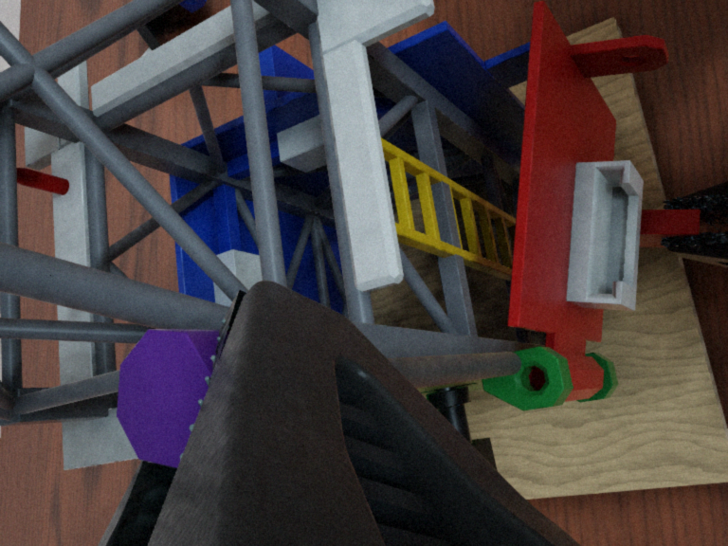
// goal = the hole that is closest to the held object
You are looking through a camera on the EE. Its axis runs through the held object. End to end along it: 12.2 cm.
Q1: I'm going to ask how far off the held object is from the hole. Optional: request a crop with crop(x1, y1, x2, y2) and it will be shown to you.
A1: crop(470, 290, 570, 390)
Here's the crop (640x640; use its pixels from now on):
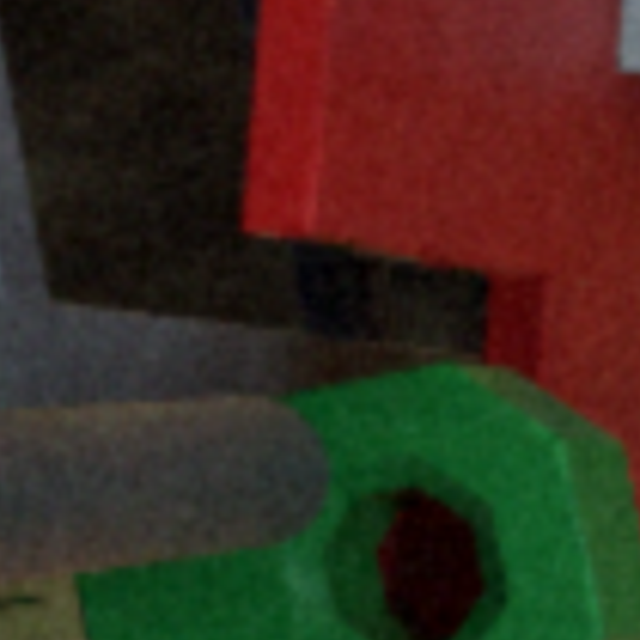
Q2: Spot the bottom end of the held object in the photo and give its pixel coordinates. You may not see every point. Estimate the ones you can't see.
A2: (305, 467)
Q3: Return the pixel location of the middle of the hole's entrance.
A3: (392, 569)
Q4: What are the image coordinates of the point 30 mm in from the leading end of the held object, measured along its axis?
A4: (28, 493)
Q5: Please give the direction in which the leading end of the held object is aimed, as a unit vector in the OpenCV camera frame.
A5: [0.52, 0.08, 0.85]
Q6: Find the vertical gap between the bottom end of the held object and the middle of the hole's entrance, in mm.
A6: 3.0 mm
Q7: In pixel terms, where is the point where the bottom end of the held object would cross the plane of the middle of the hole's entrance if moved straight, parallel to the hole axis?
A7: (328, 468)
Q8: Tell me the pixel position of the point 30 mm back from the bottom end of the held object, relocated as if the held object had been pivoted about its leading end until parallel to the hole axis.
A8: (34, 455)
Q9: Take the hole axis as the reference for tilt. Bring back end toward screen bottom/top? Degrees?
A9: Toward screen top, 3°
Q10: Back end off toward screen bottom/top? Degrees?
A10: Toward screen bottom, 3°
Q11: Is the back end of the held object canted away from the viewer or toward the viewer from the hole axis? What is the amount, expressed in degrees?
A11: 0°
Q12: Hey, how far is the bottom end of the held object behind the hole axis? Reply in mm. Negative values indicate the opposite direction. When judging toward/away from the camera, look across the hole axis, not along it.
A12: 2.6
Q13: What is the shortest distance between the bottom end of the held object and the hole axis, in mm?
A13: 4.9 mm
